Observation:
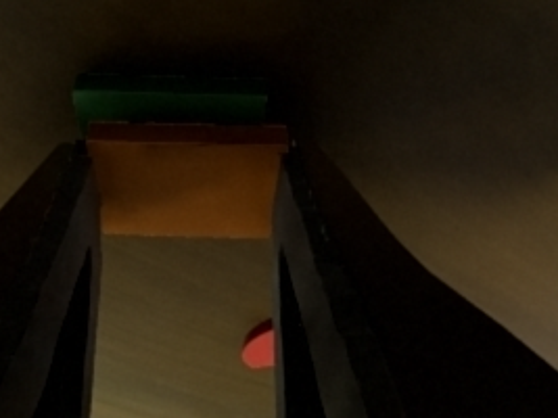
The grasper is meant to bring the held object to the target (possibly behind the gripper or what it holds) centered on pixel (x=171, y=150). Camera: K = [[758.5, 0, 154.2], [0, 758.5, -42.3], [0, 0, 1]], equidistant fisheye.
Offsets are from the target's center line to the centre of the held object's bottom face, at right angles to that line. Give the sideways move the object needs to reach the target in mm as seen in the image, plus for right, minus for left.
-2.4 mm
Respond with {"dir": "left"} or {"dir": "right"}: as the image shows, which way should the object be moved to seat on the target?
{"dir": "left"}
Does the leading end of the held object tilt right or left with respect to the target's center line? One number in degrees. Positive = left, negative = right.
1.6
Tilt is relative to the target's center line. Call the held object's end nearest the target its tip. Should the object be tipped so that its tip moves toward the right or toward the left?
Its tip should move toward the right.
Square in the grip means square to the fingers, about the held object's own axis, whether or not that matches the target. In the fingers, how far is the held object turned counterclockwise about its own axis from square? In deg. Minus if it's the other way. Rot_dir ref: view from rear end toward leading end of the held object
-0.4
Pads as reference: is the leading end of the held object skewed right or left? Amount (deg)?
0.9° right
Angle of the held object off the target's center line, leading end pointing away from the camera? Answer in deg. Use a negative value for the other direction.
-1.2
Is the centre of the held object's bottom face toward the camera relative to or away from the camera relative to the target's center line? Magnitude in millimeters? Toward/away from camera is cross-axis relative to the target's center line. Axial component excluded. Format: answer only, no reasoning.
0.9 mm away
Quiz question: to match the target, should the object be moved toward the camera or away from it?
Toward it
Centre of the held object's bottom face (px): (187, 175)
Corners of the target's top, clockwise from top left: (70, 90), (267, 96), (256, 199), (92, 192)
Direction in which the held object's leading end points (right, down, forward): [0.06, -0.67, 0.74]
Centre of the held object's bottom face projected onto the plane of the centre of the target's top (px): (188, 155)
